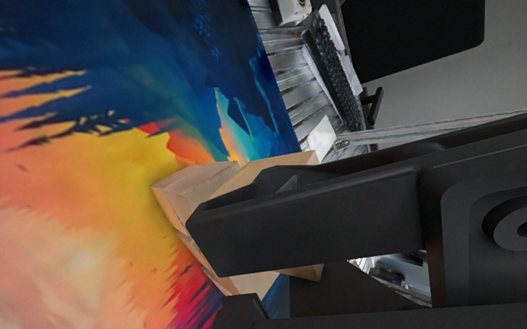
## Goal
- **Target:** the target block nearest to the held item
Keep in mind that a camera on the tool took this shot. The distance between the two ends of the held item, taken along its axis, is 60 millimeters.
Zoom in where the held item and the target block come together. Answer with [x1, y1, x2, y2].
[120, 150, 280, 310]
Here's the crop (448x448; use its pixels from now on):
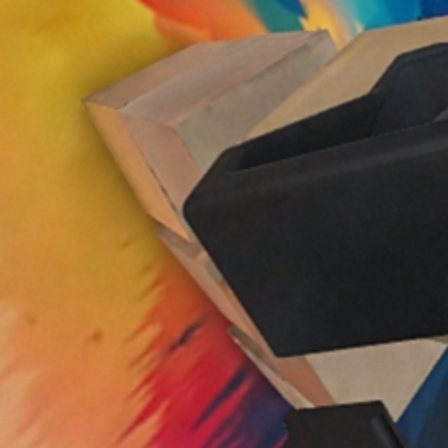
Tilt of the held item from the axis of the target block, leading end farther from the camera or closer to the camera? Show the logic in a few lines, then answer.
If it were straight, the held item would be seen about 38° from end-on
It's seen about 49° from end-on
Its rear end leans 49 - 38 = 11° farther from the camera, so its leading end points closer to the camera
=> closer
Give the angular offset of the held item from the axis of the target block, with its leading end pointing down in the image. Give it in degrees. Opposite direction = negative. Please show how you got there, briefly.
Leading end at (350, 163)
10 mm back along its center line: (377, 163)
If it were straight, that would be at (372, 169)
The difference has a component of 6.4 px up in the image
At about 3.72 px/mm, that's 6.4 / 3.72 = 1.7 mm
Its rear end leans asin(1.7 / 10) = 10° that way, so its leading end points down in the image
=> +10
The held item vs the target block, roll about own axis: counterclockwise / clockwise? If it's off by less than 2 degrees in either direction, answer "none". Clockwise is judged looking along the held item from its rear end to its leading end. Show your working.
Across its leading end, its midline runs from (308, 78) to (387, 238)
Matched to the target block, that would run from (309, 78) to (386, 239)
So it's rolled about 1° counterclockwise
=> none
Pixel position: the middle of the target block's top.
(301, 154)
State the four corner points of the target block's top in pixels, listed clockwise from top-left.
(171, 127), (328, 27), (395, 173), (272, 294)
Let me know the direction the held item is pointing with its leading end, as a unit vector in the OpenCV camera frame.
[-0.82, 0.13, 0.56]
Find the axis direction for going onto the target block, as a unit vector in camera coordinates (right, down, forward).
[-0.68, 0.03, 0.73]
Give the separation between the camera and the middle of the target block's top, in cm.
17.1 cm
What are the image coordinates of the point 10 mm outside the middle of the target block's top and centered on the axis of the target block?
(319, 158)
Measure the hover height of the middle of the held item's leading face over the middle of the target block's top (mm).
22.2
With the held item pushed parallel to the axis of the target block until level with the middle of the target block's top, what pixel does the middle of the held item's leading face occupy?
(308, 153)
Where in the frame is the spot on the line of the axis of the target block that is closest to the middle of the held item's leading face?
(343, 164)
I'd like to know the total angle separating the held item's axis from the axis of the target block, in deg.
14
